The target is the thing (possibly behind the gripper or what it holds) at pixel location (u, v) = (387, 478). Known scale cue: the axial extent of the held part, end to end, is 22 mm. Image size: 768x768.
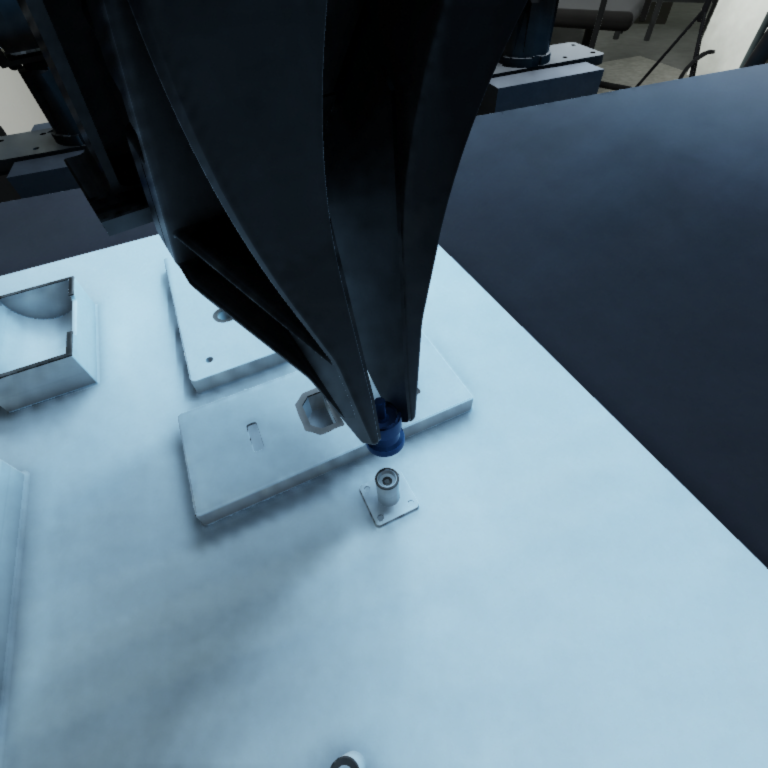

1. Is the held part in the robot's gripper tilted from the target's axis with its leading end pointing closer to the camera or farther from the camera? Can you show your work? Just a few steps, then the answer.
If it were straight, the held part would be seen about 31° from end-on
It's seen about 36° from end-on
Its upper end leans 36 - 31 = 5° farther from the camera, so its leading end points closer to the camera
Answer: closer
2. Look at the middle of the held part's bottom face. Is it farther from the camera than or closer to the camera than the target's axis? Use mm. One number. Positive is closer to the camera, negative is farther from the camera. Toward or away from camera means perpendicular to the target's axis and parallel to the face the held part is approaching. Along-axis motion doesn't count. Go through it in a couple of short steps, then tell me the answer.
Leading end at (385, 441), target at (387, 478)
Gap along the axis ≈ 7.6 mm
Pushed straight on, it lands at (386, 452)
Its miss has a component of 26.1 px farther from the camera
Scale that way ≈ 2.53 px/mm
Offset = 26.1 / 2.53 = 10.3 mm
Answer: -10.3
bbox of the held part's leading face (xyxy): [365, 425, 404, 457]
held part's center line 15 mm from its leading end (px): (381, 414)
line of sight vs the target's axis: 26°
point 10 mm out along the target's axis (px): (385, 464)
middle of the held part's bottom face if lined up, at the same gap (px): (386, 468)
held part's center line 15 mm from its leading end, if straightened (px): (383, 417)
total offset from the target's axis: 10.3 mm
